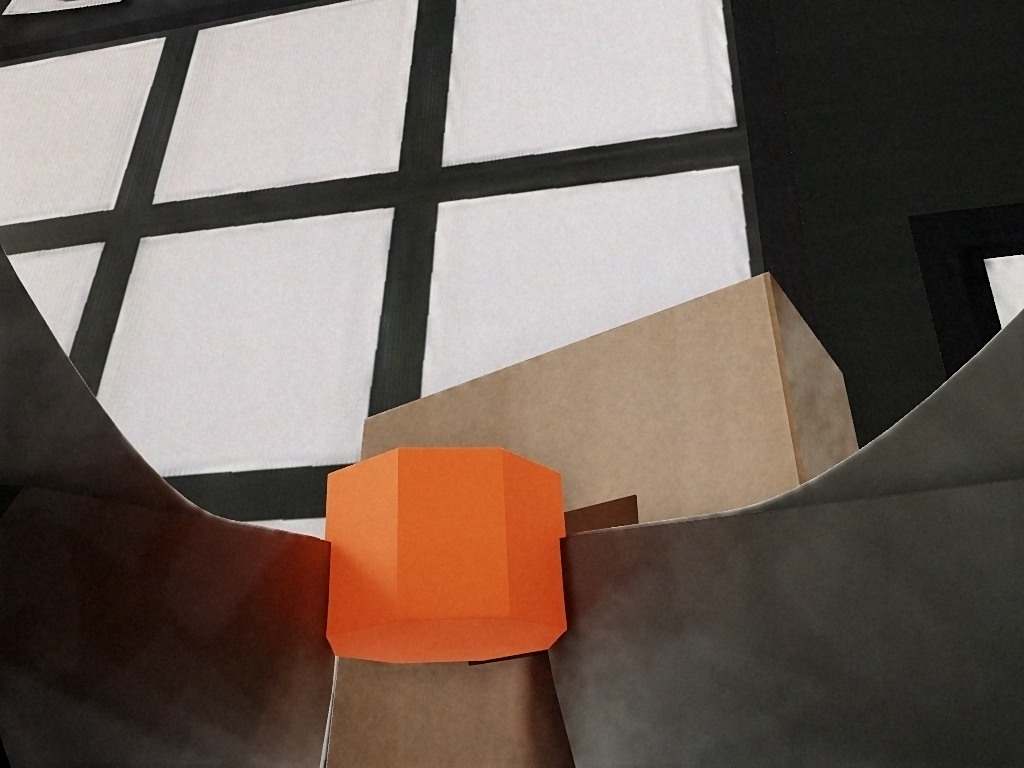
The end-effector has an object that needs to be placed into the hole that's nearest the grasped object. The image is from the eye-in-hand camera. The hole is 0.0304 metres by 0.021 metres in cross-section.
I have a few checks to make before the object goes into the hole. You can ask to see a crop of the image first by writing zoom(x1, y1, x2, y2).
zoom(190, 218, 740, 768)
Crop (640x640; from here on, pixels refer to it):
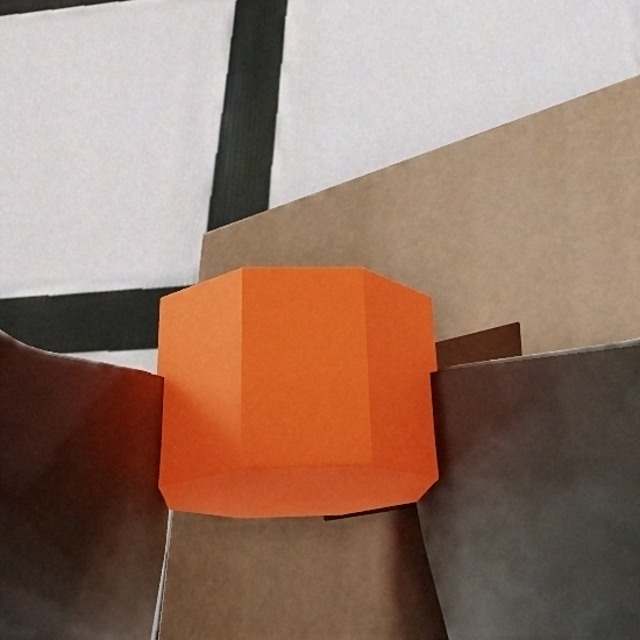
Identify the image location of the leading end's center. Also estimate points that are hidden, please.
[378, 422]
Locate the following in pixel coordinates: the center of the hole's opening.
[420, 423]
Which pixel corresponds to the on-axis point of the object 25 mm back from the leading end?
[228, 384]
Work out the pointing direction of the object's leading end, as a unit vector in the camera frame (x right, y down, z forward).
[0.61, 0.32, 0.72]
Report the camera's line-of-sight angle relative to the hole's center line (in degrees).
37°
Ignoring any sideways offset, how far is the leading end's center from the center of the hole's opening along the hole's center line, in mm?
11 mm
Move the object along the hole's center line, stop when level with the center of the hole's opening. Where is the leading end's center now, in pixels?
[426, 443]
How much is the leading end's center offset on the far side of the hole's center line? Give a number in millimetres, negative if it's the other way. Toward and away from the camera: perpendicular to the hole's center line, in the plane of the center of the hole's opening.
-2
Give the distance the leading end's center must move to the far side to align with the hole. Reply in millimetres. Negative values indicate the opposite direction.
2
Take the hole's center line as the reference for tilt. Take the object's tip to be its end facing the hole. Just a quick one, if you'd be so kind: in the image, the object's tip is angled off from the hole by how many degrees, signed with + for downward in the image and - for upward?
-6°
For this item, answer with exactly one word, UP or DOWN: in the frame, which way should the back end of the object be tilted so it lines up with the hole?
UP
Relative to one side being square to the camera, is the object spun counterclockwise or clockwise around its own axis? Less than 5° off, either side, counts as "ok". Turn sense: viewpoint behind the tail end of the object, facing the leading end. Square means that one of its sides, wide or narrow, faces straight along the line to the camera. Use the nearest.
Counterclockwise
